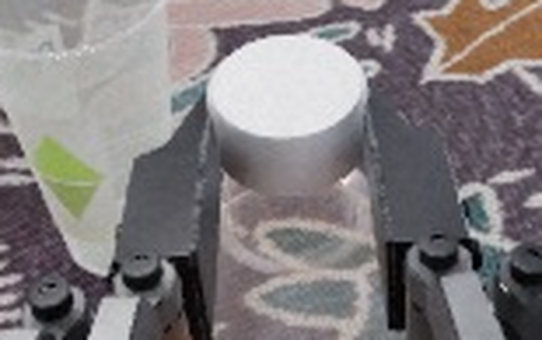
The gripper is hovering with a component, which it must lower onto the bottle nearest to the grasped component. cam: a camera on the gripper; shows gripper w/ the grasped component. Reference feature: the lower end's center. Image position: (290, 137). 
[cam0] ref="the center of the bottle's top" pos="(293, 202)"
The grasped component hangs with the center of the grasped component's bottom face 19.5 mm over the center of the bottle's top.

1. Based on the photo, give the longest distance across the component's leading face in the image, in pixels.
154

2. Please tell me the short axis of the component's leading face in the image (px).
111

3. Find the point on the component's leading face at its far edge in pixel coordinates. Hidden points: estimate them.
(287, 85)

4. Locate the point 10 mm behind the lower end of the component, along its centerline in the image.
(288, 102)

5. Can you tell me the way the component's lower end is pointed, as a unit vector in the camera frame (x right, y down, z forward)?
[0.04, 0.76, 0.65]

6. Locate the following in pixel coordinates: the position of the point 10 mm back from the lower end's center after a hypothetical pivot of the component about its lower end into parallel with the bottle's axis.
(288, 100)

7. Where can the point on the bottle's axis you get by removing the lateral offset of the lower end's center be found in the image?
(288, 136)

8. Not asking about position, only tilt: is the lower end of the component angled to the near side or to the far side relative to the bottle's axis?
far side

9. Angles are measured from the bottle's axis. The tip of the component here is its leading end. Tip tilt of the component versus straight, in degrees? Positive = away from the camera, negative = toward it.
+4.3°
